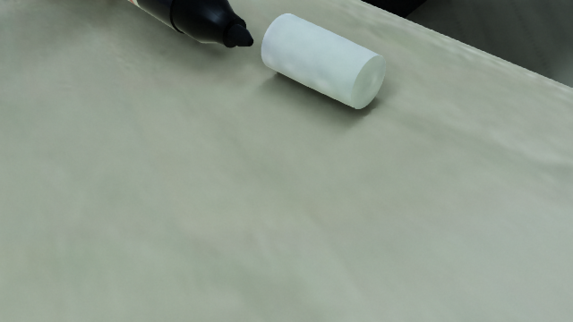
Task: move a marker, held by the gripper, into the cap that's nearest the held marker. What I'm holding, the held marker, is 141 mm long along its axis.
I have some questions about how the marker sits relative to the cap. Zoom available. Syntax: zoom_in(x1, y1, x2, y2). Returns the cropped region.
zoom_in(160, 0, 330, 170)
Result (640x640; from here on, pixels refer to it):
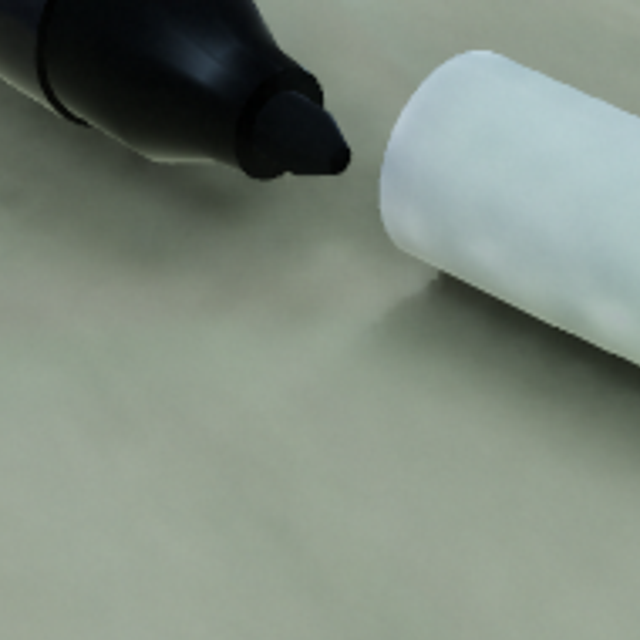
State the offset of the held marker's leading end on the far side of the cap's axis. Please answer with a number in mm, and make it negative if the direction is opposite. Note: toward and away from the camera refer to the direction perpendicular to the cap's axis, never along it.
-7
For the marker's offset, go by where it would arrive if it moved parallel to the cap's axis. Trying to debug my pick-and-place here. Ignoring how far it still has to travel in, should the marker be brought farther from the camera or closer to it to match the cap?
Farther
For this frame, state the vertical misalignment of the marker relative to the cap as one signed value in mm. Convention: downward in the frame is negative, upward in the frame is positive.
-4 mm
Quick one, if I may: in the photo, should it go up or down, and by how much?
Up, 4 mm
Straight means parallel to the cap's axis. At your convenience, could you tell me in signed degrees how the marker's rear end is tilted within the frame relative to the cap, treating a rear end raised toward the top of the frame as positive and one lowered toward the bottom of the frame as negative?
+4°
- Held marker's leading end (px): (344, 163)
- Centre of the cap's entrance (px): (453, 154)
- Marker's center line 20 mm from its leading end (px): (150, 48)
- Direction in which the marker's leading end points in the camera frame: [0.70, 0.50, -0.50]
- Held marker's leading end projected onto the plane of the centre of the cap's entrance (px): (375, 178)
